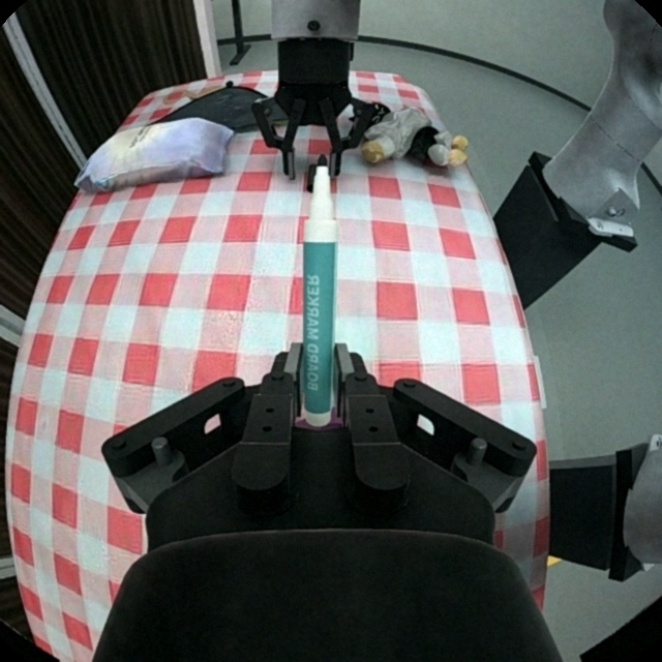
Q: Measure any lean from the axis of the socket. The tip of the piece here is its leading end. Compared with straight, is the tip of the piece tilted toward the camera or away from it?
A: The tip is tilted 13.5° away from the camera.
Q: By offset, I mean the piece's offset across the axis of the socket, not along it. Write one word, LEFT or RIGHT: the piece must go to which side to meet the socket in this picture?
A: RIGHT
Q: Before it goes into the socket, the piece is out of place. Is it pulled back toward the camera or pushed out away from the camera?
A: Pulled back
